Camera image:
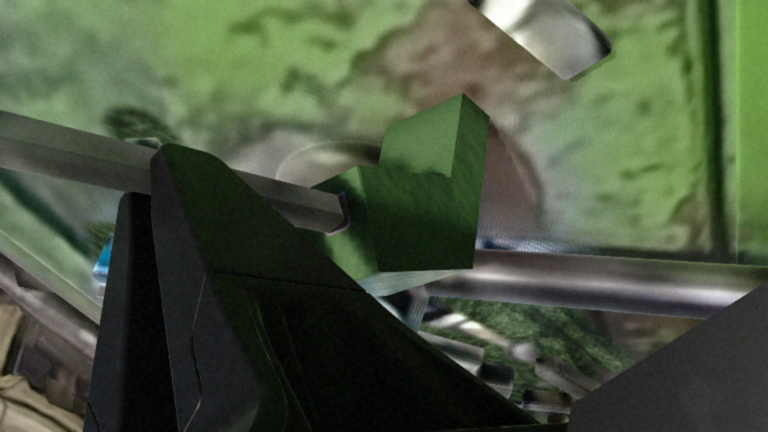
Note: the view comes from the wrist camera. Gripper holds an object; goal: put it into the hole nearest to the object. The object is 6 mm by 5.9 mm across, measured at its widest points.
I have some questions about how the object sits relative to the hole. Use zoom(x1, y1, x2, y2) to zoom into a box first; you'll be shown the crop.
zoom(240, 130, 400, 290)
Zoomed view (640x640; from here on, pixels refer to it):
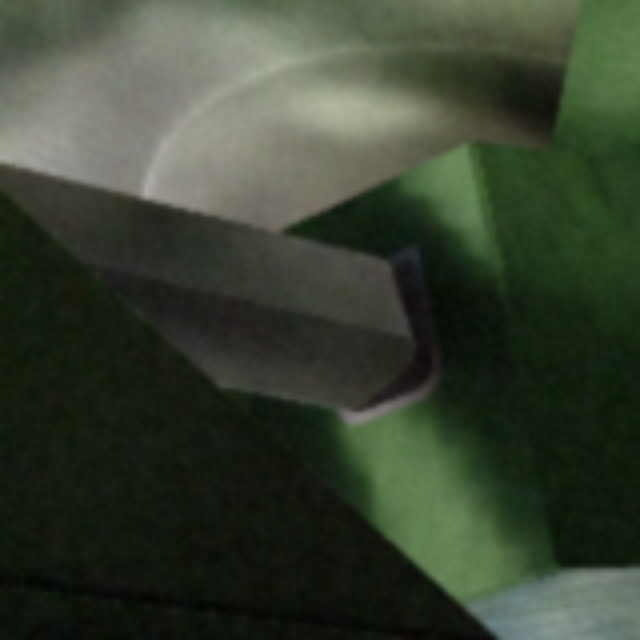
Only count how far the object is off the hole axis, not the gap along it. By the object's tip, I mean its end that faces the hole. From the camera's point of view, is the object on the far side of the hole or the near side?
The near side
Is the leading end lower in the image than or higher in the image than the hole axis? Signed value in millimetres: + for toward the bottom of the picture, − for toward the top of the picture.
0.2
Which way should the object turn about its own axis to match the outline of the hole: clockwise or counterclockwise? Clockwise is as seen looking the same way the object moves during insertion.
Clockwise
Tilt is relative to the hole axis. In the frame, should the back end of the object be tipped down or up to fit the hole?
down
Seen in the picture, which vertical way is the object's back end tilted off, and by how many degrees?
Up, 7°
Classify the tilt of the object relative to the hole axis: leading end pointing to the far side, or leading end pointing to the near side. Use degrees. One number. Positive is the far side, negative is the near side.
-5
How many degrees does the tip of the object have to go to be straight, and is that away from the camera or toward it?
5°, away from the camera
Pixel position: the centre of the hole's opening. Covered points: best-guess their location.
(377, 339)
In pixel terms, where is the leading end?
(376, 342)
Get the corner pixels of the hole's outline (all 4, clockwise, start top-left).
(319, 297), (411, 257), (437, 382), (343, 419)
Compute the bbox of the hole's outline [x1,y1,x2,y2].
[319, 257, 437, 419]
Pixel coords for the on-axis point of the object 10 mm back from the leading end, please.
(224, 308)
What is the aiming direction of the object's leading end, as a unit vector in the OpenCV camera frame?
[0.68, 0.16, 0.71]
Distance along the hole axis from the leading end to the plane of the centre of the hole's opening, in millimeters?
1.9 mm
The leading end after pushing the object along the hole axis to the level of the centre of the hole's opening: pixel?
(402, 344)
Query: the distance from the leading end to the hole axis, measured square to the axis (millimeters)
1.8 mm
